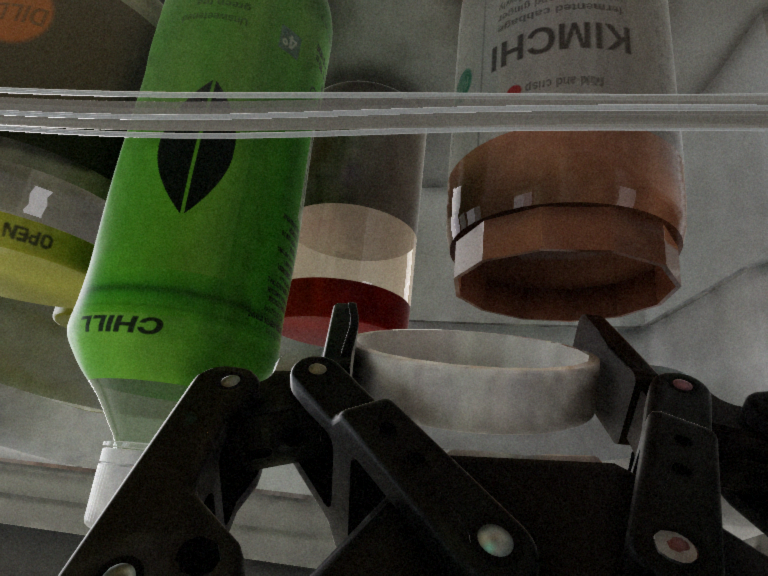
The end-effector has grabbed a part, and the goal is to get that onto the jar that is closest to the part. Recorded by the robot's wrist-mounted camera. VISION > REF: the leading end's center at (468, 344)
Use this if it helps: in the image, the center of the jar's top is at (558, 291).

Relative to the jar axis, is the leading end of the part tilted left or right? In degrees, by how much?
right, 2.4°

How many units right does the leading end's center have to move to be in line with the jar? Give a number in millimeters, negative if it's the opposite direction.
26.6

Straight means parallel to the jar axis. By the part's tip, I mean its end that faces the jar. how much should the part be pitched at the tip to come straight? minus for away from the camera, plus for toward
-21.6°

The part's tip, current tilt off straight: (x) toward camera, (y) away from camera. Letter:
x
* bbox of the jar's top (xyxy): [453, 248, 680, 321]
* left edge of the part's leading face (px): (353, 334)
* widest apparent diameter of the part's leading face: 253 px
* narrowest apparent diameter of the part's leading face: 37 px
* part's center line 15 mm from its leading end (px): (465, 393)
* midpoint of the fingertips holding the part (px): (461, 326)
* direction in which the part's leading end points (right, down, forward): [0.05, -1.00, -0.04]
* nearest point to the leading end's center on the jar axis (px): (559, 353)
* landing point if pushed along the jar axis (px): (471, 283)
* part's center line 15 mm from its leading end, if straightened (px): (466, 394)
